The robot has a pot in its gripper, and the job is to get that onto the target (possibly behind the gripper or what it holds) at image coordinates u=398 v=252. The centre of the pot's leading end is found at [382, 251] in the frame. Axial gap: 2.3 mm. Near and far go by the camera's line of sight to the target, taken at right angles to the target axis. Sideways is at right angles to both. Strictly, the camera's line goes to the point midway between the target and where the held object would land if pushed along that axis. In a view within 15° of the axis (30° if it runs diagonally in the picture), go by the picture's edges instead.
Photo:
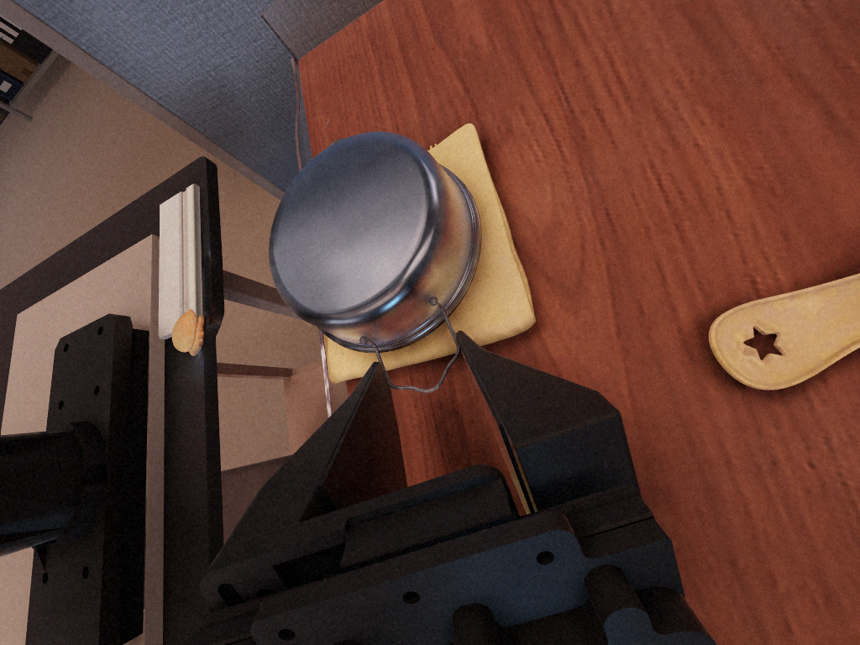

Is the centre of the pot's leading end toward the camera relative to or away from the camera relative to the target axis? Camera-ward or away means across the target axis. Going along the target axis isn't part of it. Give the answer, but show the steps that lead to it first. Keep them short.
Leading end at [382, 251], target at [398, 252]
Gap along the axis ≈ 2.3 mm
Pushed straight on, it lands at [384, 253]
Its miss has a component of 10.3 px away from the camera
Scale that way ≈ 1.67 px/mm
Offset = 10.3 / 1.67 = 6.2 mm
So: away
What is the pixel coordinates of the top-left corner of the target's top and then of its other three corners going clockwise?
[304, 206], [472, 120], [535, 319], [326, 381]
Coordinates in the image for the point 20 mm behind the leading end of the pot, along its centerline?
[359, 233]
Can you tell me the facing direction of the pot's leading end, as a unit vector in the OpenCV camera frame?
[0.37, 0.20, 0.91]
